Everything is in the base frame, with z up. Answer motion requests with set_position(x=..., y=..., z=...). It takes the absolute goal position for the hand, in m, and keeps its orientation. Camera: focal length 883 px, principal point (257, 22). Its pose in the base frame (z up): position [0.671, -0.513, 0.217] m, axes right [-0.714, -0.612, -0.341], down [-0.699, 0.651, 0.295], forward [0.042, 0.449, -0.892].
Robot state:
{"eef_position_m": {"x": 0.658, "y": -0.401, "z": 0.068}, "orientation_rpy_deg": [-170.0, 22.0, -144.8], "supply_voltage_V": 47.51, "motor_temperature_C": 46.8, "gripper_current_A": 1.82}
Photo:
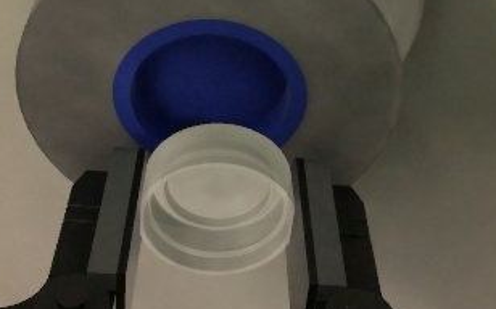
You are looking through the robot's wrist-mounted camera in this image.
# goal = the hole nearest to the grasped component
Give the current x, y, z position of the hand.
{"x": 0.658, "y": -0.401, "z": 0.068}
